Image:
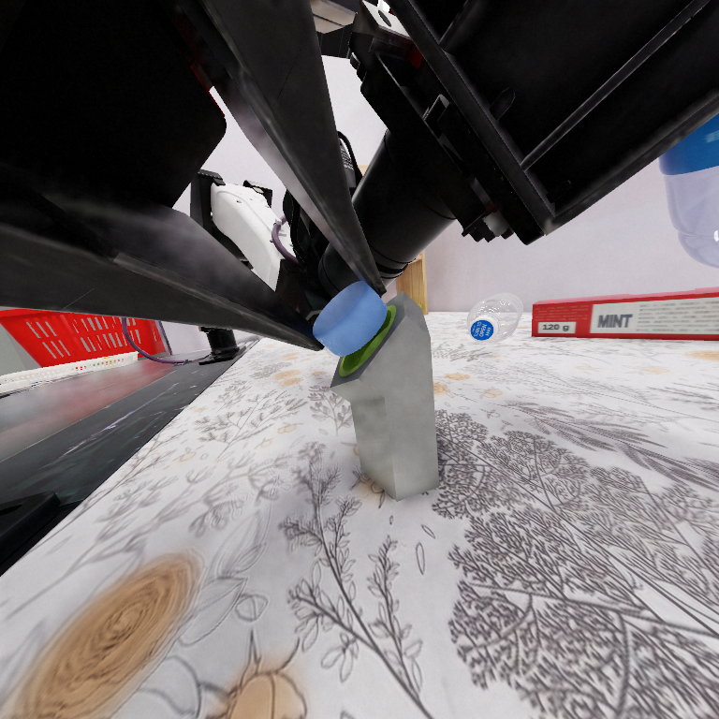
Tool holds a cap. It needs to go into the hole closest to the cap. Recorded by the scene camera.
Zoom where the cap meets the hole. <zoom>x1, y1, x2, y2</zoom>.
<zoom>300, 270, 430, 400</zoom>
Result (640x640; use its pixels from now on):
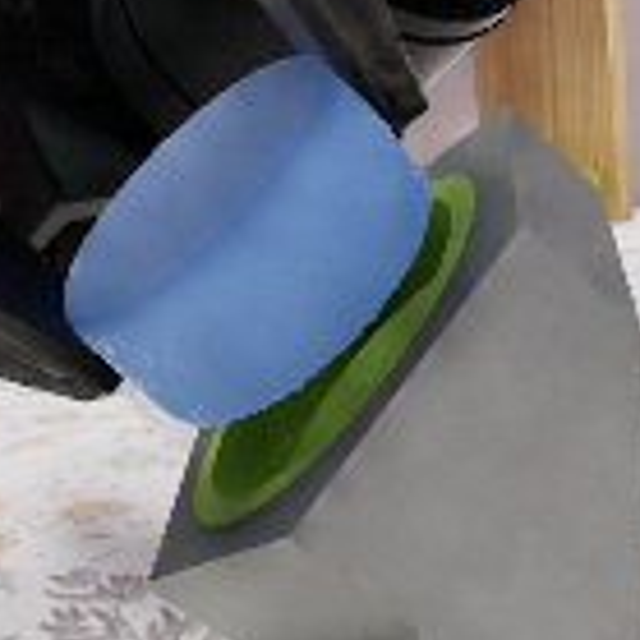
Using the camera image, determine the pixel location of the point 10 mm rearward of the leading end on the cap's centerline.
(217, 215)
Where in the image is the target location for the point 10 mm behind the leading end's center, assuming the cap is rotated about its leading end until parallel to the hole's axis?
(203, 222)
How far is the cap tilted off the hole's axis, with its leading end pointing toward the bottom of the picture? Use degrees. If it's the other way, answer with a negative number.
7
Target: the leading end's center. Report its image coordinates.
(288, 289)
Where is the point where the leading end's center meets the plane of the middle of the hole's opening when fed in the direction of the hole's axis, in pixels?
(340, 329)
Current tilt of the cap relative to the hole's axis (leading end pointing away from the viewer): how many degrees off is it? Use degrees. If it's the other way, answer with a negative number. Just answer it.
13
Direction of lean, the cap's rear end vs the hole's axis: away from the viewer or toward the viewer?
toward
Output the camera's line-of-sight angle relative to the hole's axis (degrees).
75 degrees
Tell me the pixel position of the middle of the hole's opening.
(323, 346)
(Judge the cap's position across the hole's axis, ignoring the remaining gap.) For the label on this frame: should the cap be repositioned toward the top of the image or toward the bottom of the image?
Bottom
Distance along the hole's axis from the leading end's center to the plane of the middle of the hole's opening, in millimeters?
6.3 mm
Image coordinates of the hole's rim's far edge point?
(292, 320)
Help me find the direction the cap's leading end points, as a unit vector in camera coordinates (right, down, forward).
[0.63, 0.58, 0.51]
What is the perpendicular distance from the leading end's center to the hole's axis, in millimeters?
2.4 mm
